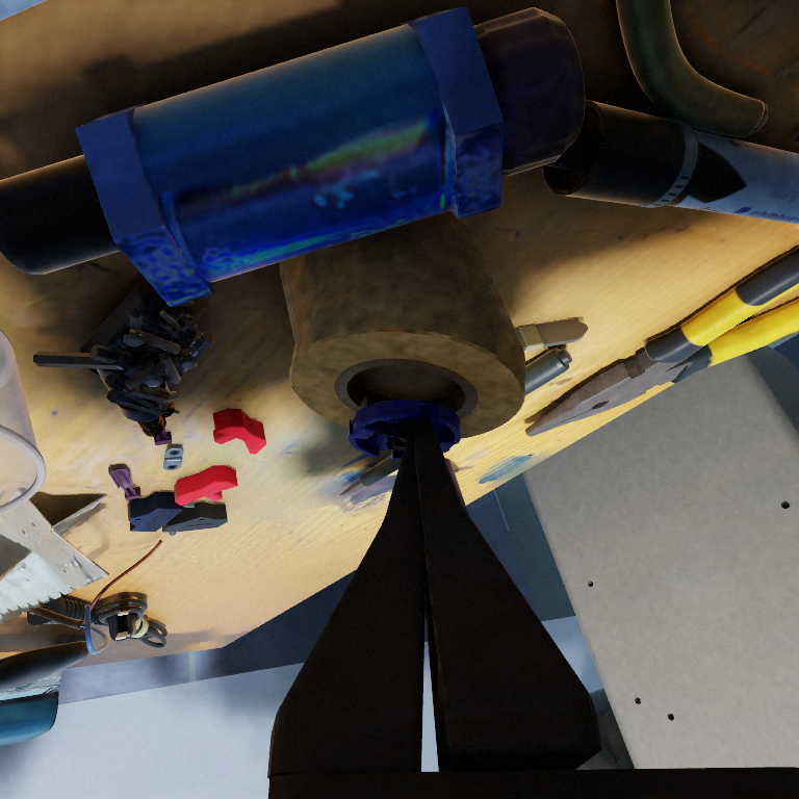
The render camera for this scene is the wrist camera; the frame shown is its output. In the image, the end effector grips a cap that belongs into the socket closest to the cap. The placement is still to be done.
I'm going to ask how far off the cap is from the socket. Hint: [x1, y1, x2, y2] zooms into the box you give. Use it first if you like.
[320, 290, 540, 510]
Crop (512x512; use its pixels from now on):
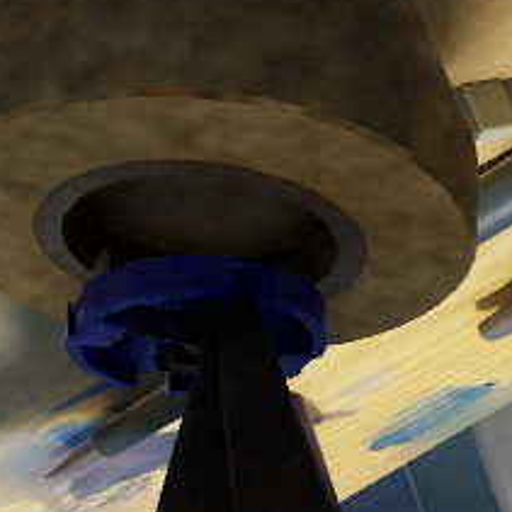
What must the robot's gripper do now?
Tilt the cap's rear end 6.3 degrees left, pivoting on its leading end. Then guide it straight in.
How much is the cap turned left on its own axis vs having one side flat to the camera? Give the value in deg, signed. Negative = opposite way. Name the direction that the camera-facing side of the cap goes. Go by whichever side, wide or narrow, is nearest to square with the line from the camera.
-24.4
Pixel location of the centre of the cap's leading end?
(195, 272)
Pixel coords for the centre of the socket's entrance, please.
(199, 245)
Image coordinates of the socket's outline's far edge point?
(193, 303)
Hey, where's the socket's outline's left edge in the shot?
(61, 231)
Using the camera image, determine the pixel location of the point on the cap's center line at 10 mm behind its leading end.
(196, 358)
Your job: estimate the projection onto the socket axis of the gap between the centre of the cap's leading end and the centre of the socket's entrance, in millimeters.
2.9 mm
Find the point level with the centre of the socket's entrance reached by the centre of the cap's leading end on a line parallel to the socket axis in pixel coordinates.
(197, 247)
